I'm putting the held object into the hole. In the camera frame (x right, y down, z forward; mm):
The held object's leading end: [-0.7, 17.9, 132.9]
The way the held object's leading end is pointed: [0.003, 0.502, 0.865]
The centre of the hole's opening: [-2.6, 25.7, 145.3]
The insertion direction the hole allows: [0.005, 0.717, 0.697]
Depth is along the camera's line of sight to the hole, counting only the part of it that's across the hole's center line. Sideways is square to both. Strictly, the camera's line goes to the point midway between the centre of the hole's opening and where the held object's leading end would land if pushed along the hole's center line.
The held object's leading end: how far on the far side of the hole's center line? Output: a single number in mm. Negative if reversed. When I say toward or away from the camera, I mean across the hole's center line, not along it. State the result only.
-4
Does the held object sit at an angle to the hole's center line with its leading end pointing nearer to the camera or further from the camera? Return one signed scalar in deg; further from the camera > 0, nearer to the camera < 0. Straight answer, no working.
16
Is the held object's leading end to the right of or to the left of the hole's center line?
Right
